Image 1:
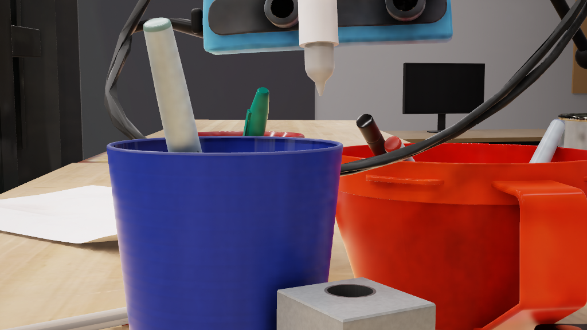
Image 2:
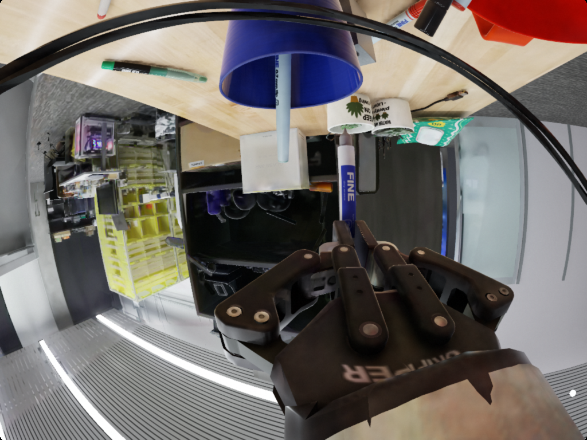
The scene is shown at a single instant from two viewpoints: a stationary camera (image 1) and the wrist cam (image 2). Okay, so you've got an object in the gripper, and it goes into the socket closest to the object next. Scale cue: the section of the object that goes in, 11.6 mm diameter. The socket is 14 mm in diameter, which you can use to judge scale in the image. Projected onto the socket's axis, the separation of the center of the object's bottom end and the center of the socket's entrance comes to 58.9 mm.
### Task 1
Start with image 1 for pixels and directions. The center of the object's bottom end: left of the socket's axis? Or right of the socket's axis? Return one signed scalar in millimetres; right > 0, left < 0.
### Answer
-9.4
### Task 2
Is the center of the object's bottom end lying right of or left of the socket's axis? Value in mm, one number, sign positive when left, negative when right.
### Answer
9.4
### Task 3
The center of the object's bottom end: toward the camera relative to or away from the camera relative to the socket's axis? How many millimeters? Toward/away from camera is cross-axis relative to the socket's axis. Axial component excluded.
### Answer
toward, 1.0 mm
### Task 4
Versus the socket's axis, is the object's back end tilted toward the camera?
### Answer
no
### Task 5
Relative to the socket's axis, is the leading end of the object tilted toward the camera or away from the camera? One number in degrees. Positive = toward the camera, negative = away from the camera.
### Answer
7
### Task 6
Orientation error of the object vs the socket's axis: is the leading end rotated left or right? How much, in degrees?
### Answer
right, 3°
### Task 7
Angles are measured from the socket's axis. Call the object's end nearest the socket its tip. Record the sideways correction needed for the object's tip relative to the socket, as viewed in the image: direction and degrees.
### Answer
Left, 3°
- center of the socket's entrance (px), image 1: (350, 290)
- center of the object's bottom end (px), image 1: (320, 95)
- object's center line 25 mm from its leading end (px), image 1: (317, 11)
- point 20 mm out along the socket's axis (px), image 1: (351, 225)
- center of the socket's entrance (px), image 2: (349, 55)
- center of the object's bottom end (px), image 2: (344, 127)
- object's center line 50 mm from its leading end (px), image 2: (347, 197)
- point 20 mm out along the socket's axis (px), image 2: (352, 77)
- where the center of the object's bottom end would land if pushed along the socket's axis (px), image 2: (336, 55)
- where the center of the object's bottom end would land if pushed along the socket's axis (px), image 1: (319, 290)
